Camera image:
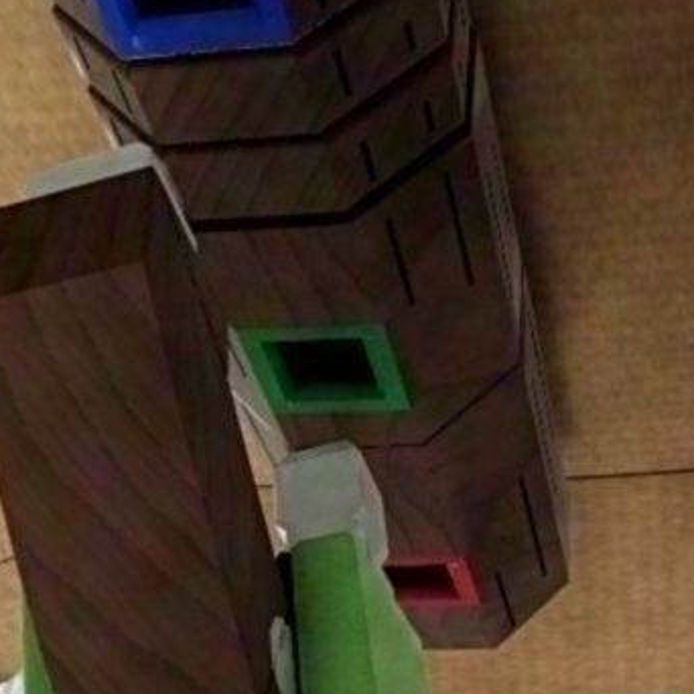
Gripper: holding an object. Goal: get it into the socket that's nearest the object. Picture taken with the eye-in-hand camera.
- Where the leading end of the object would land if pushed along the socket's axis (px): (337, 385)
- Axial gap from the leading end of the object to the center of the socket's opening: 13.4 mm
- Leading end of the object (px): (326, 464)
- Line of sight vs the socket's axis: 56 degrees
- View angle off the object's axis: 50 degrees
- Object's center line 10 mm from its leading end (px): (331, 520)
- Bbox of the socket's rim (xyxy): [264, 340, 382, 399]
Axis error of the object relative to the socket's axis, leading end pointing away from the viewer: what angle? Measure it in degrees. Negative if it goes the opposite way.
11
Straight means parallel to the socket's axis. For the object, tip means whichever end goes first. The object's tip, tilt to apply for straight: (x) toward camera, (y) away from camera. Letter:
x
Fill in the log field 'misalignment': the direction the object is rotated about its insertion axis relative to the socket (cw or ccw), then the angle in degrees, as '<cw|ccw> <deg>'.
ccw 5
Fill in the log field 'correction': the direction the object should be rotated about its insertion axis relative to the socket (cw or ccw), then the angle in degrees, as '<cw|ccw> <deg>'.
cw 5
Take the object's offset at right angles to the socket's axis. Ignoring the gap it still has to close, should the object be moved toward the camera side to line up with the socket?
Yes
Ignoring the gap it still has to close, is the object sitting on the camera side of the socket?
No
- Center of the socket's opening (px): (324, 371)
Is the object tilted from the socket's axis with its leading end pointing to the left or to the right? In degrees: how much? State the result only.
Left, 9 degrees
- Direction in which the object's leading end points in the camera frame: [-0.08, -0.49, 0.87]
